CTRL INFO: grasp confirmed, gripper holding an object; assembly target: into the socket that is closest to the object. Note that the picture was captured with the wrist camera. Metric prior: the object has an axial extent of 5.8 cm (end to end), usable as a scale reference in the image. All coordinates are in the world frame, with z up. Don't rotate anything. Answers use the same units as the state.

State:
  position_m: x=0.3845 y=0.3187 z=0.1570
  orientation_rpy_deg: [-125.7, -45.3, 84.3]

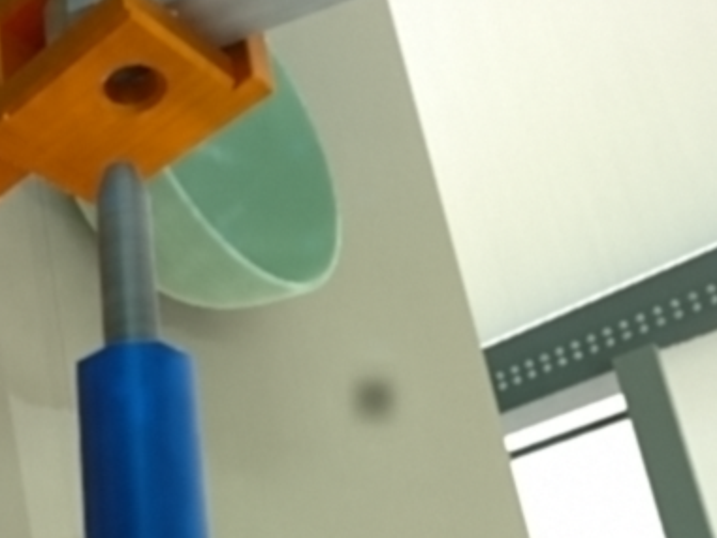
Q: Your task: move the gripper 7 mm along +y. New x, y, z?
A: x=0.3845 y=0.3257 z=0.1570
